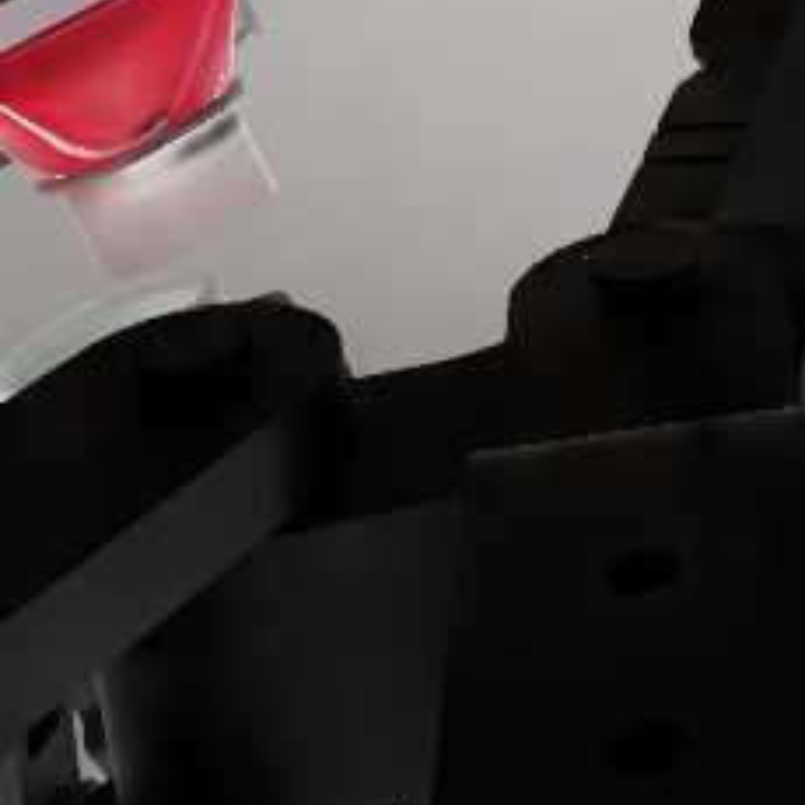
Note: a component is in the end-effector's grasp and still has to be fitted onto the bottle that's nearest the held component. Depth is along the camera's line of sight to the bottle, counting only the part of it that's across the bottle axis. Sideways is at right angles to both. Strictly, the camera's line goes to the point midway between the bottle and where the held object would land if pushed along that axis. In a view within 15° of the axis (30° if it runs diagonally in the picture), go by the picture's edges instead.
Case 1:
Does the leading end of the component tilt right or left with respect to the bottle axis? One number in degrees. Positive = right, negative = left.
4
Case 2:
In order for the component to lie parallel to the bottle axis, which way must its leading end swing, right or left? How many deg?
4° left
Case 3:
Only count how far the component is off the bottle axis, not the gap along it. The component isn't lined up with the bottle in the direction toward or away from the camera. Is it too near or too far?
Too near
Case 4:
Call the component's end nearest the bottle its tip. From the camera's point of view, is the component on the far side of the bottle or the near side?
The near side
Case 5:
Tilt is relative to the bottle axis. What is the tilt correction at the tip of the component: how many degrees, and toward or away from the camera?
5° away from the camera
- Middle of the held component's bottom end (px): (106, 327)
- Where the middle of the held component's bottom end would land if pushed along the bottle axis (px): (90, 298)
